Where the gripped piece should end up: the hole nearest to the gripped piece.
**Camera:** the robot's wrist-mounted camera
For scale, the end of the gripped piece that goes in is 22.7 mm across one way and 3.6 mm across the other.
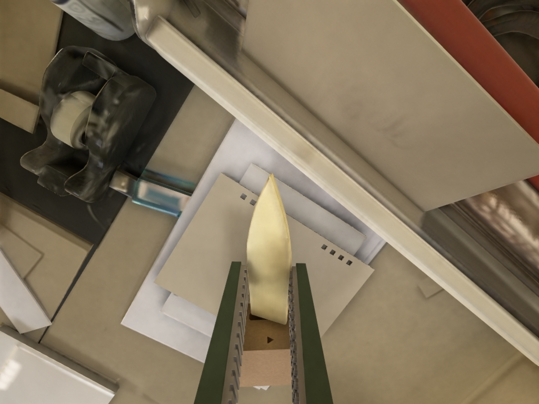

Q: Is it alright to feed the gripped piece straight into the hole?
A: Not yet. Swing the gripped piece's back end 4° farther from the camera, pivoting on its leading end. Turn it 20° counterclockwise, as seen from its back end. Move the gripped piece 1.6 mm farther from the camera. Then guide it straight in.
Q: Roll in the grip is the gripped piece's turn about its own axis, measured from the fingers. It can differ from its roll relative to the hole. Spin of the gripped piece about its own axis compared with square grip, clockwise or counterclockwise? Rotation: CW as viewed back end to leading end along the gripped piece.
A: clockwise
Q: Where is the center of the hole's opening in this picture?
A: (268, 315)
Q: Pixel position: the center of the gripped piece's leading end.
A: (268, 317)
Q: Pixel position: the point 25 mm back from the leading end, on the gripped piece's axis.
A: (268, 292)
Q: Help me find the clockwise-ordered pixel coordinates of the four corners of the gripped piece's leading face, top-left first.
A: (252, 309), (287, 320), (285, 325), (250, 315)
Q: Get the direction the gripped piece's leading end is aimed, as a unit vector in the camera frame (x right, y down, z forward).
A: [0.00, 0.83, 0.56]
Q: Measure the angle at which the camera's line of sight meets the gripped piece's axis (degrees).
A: 31
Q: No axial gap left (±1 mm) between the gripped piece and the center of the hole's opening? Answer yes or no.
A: yes
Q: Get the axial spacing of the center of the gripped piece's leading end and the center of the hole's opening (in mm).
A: 0.6
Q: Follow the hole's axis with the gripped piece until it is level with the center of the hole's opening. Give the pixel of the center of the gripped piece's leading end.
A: (268, 318)
